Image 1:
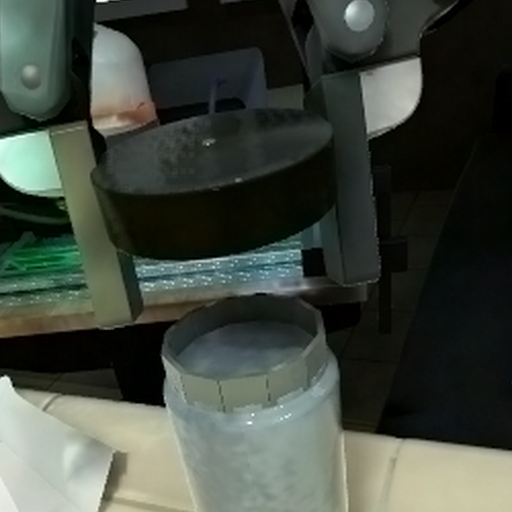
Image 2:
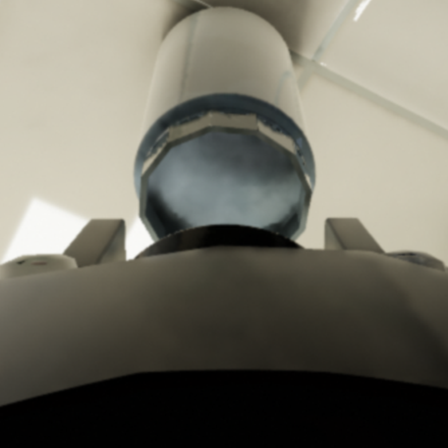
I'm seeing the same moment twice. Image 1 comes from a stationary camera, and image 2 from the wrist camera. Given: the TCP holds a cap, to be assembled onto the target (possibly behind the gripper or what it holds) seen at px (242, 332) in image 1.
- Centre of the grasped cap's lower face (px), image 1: (221, 209)
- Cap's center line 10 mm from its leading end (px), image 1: (211, 155)
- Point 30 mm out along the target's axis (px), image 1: (220, 204)
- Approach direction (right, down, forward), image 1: [0.16, 0.78, 0.61]
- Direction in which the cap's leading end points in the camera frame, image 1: [0.17, 0.77, 0.62]
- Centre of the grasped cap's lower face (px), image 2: (225, 321)
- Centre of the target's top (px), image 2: (225, 204)
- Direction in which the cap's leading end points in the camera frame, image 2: [-0.04, -0.48, 0.88]
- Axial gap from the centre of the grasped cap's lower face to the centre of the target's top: 31 mm
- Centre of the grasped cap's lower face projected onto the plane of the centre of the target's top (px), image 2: (224, 231)
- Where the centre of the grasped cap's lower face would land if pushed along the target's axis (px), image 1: (244, 348)
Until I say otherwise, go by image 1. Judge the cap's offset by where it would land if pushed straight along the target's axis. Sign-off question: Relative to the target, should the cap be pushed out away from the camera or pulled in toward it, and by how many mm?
Out away from the camera, 7 mm
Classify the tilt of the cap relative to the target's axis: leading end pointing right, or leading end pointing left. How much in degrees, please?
1 degree right
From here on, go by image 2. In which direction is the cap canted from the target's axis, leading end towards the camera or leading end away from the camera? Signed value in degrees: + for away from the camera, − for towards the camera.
-1
